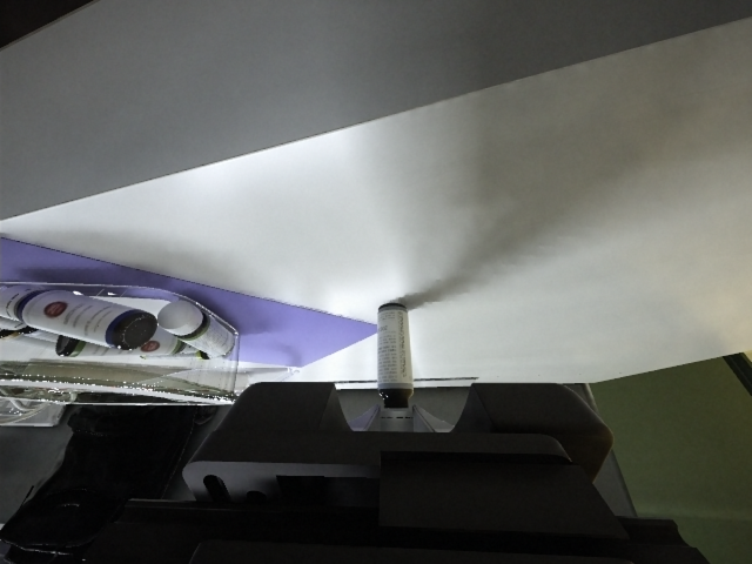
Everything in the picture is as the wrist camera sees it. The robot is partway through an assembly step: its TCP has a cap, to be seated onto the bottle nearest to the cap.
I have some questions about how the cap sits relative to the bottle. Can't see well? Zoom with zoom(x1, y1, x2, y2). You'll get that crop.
zoom(340, 350, 460, 470)
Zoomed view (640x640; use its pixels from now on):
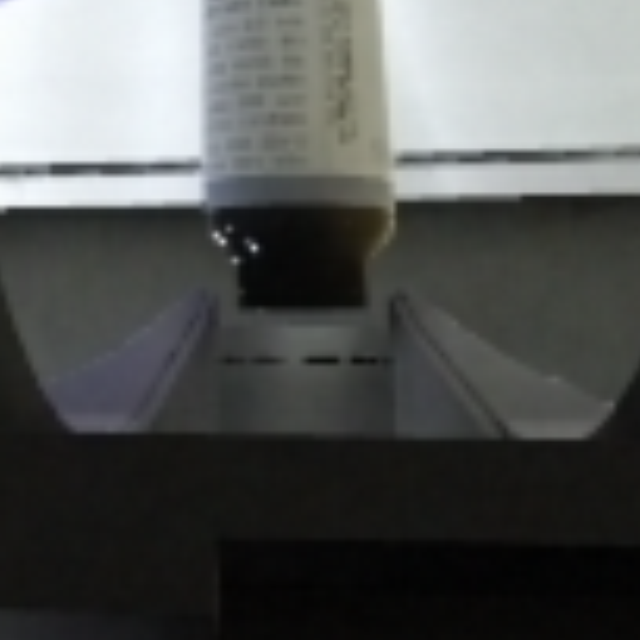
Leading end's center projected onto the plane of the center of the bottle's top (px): (302, 309)
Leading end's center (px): (303, 327)
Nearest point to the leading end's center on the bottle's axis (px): (303, 327)
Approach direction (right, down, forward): [0.00, -0.87, 0.50]
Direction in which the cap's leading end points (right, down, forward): [0.01, -0.86, 0.51]
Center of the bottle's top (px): (302, 310)
